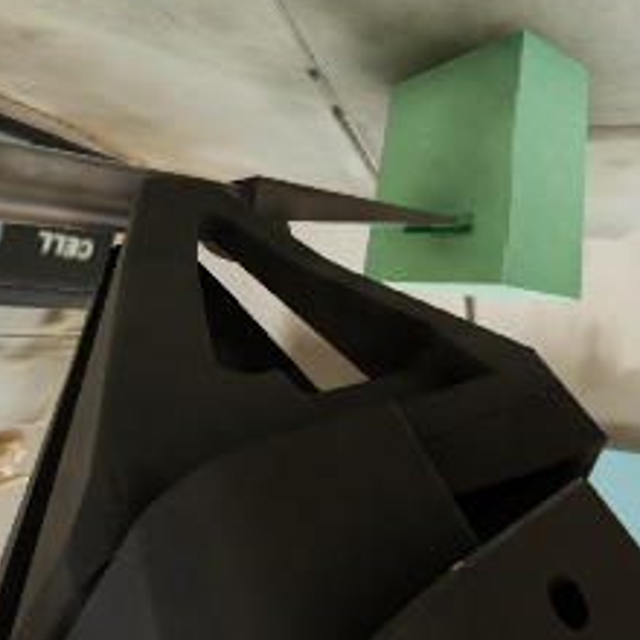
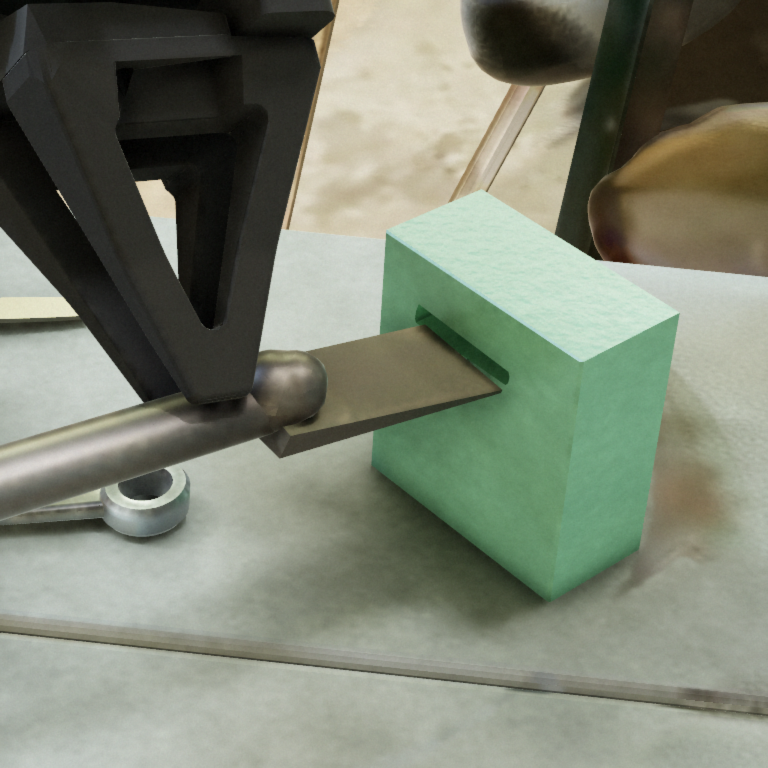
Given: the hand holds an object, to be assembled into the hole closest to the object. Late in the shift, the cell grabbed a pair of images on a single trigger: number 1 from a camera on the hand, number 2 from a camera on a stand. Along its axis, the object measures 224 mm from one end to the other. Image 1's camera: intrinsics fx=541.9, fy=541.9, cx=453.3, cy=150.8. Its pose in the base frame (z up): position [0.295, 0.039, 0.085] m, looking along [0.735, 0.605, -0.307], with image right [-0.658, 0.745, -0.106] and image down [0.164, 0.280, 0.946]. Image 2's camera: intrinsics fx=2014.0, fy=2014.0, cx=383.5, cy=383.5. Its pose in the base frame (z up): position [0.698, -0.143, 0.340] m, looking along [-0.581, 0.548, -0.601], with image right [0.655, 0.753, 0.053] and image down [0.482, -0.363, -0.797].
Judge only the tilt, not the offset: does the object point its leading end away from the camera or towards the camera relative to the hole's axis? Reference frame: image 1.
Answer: Away

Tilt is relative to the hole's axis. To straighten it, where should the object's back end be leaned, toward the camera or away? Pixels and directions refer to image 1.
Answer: It should be leaned away from the camera.

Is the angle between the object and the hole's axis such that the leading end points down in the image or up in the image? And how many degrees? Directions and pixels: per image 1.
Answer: Up, 4°

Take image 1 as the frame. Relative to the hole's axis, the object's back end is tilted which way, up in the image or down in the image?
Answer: Down

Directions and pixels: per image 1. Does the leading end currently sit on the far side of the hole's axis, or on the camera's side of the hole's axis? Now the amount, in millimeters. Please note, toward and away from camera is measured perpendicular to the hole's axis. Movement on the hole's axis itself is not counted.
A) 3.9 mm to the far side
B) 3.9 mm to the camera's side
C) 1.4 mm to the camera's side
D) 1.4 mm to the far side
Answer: A
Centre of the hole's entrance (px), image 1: (436, 226)
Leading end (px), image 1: (420, 223)
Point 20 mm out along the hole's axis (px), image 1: (381, 212)
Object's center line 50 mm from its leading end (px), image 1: (267, 201)
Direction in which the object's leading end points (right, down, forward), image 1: [0.69, 0.20, 0.70]
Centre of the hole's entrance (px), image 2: (461, 344)
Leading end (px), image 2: (462, 357)
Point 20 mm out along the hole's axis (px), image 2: (399, 373)
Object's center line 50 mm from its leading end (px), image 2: (289, 408)
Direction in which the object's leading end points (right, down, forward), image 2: [0.80, -0.24, 0.55]
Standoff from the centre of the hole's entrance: 3.2 mm
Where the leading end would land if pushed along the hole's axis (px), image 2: (472, 353)
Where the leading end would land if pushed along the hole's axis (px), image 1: (428, 225)

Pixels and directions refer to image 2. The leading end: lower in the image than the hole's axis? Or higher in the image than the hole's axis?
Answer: Lower

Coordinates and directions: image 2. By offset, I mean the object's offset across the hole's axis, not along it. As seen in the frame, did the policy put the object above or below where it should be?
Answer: Below
